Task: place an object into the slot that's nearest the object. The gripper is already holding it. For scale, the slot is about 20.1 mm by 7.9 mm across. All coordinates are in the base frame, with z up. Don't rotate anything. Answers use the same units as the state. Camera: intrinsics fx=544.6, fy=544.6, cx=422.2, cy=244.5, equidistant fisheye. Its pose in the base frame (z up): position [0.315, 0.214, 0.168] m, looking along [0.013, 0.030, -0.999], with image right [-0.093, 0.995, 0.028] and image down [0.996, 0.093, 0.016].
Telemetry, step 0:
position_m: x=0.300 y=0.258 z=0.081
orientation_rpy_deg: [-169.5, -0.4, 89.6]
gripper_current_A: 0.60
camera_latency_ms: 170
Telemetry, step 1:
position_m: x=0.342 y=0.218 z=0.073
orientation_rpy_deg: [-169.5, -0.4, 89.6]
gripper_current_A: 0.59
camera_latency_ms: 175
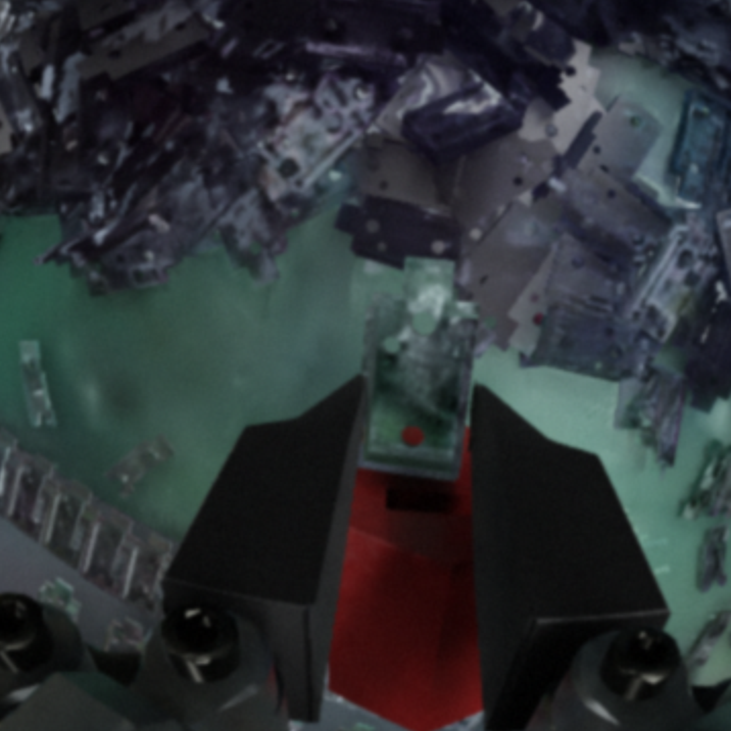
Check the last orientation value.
[-169.5, -0.4, 89.6]
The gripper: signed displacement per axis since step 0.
x=0.042 y=-0.040 z=-0.008
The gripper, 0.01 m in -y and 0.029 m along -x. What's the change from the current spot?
x=-0.029 y=-0.010 z=0.000
